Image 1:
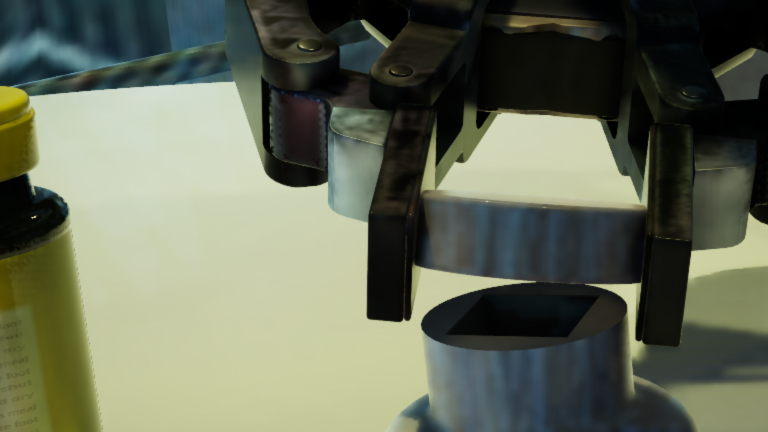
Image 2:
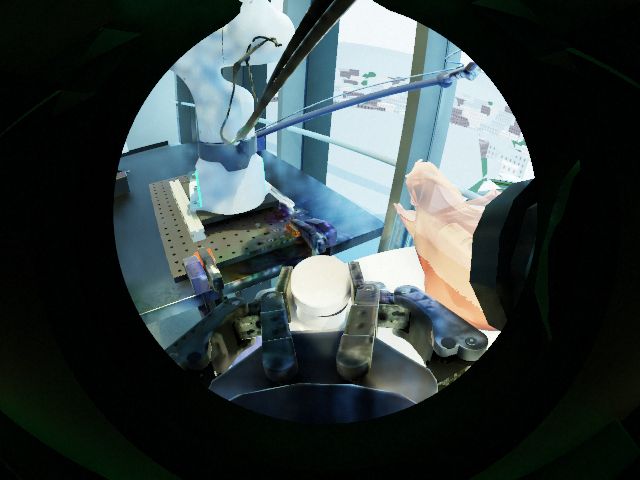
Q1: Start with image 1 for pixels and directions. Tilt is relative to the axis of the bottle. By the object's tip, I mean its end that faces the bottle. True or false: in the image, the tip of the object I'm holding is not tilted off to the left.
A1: False
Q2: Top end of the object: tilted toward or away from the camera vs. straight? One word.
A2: away
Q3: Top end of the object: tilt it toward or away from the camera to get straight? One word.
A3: toward
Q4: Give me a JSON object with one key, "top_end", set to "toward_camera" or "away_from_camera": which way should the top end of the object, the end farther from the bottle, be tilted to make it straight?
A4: {"top_end": "toward_camera"}
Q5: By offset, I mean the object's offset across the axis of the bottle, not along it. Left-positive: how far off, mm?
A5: -1.6 mm
